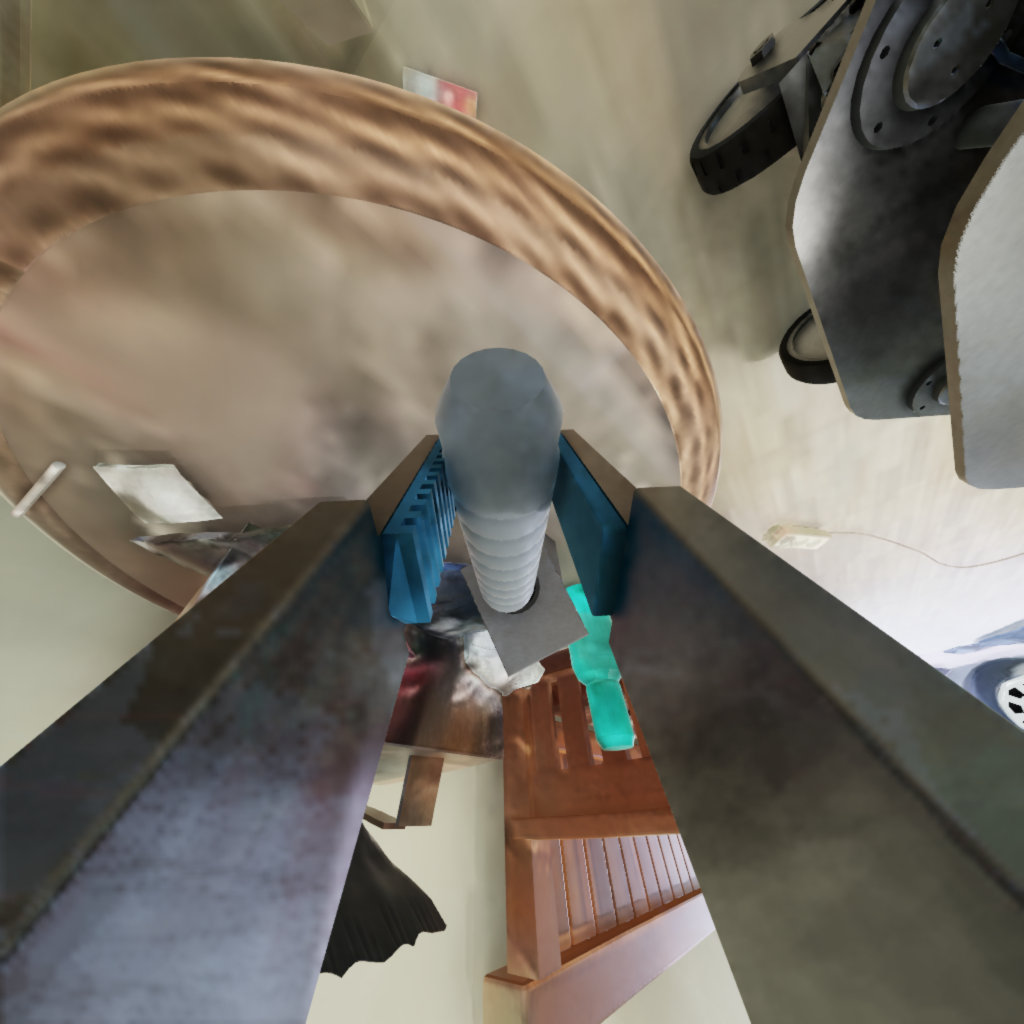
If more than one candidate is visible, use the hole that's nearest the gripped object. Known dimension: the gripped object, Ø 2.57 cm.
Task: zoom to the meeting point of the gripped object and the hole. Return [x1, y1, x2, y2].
[400, 460, 650, 710]
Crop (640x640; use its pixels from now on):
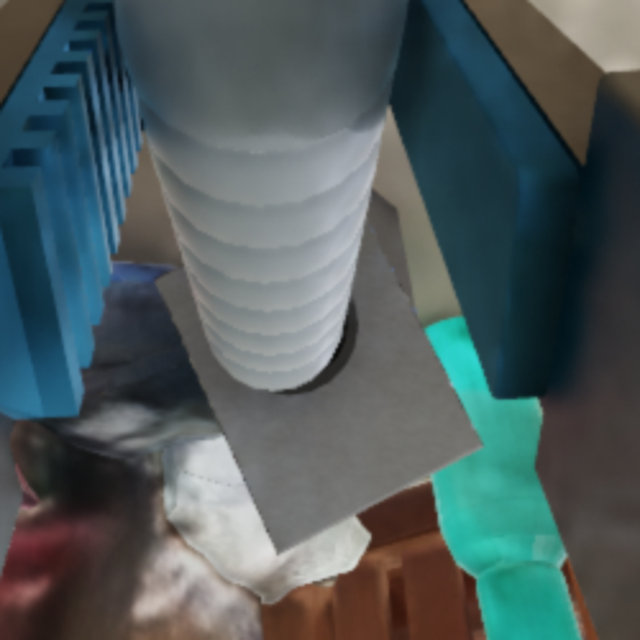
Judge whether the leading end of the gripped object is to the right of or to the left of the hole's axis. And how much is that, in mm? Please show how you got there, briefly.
Leading end at (274, 324), hole at (289, 323)
Gap along the axis ≈ 7.7 mm
Pushed straight in, it lands at (275, 323)
Its miss has a component of 13.9 px to the left
Scale that way ≈ 4.99 px/mm
Offset = 13.9 / 4.99 = 2.8 mm
Answer: 2.8 mm left
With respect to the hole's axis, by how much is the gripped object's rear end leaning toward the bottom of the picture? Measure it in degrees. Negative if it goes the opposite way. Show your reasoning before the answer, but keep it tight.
Leading end at (274, 324)
50 mm back along its center line: (269, 218)
If it were straight, that would be at (262, 327)
The difference has a component of 110.6 px toward the top of the picture
At about 7.5 px/mm, that's 110.6 / 7.5 = 14.7 mm
Its rear end leans asin(14.7 / 50) = 17° that way, so its leading end points toward the bottom of the picture
Answer: -17
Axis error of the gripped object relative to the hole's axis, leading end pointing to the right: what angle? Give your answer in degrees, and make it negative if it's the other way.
-1
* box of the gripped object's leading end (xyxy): [208, 261, 340, 391]
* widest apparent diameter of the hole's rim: 140 px
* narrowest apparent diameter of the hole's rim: 135 px
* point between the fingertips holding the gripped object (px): (259, 10)
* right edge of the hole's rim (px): (358, 323)
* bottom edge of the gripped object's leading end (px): (273, 391)
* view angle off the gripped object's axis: 17°
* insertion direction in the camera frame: [0.02, 0.22, 0.98]
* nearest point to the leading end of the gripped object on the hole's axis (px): (288, 323)
